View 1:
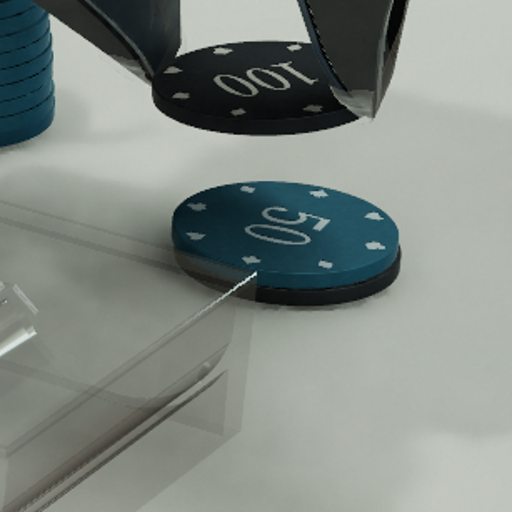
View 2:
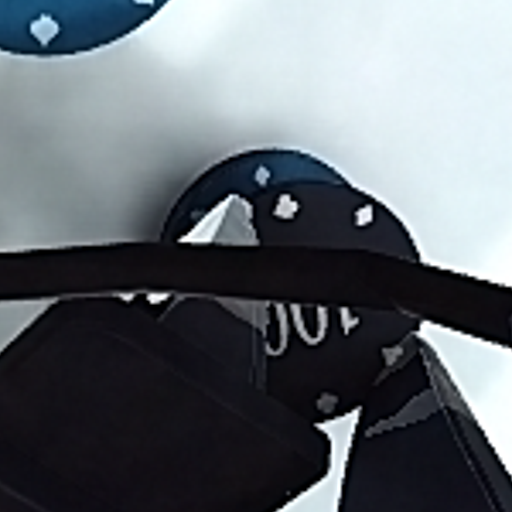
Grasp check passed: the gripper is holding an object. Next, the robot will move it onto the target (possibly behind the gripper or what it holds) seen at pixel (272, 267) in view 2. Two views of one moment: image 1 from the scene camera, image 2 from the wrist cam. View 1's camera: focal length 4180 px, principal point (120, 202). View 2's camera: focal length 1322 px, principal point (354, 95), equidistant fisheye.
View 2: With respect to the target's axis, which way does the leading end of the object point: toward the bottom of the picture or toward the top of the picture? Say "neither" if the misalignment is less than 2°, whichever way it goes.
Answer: Down
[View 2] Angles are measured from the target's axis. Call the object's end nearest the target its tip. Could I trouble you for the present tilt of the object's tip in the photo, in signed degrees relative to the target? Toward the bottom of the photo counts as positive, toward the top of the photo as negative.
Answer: +3°
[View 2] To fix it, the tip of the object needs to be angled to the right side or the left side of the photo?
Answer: It needs to be angled to the left side.
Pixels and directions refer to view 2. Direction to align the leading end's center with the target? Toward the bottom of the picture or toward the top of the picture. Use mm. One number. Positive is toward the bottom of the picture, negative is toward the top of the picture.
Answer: 2.8
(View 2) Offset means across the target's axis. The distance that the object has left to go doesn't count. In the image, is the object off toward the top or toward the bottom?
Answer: Top
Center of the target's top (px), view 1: (285, 225)
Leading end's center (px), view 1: (267, 95)
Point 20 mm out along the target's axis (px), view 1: (294, 116)
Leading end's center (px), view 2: (301, 302)
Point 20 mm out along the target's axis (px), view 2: (319, 308)
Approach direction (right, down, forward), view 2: [-0.41, -0.20, 0.89]
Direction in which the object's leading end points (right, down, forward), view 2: [-0.34, -0.16, 0.93]
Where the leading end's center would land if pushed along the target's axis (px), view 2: (249, 255)
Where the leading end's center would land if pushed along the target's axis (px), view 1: (257, 220)
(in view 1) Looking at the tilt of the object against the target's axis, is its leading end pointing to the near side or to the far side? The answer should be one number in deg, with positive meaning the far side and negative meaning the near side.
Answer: -1
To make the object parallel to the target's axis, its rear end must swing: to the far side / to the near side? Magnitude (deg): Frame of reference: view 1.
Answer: 1° to the near side
